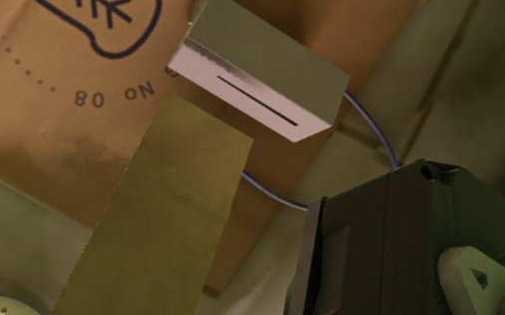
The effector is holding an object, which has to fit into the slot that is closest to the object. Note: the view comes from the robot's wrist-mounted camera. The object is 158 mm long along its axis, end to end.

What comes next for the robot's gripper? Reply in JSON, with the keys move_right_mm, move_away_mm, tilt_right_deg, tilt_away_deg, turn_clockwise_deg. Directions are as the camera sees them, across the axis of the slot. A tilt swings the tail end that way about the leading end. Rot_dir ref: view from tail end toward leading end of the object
{"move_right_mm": 16.7, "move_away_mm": 12.7, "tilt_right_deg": -4, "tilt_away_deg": 15, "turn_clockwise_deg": 0}
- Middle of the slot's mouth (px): x=257, y=101
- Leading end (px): x=211, y=115
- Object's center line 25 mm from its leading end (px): x=192, y=159
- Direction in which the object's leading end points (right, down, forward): [0.28, -0.68, 0.68]
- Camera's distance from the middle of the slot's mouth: 23.6 cm
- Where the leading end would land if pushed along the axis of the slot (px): x=231, y=75
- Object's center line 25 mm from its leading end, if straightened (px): x=186, y=164
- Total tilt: 16°
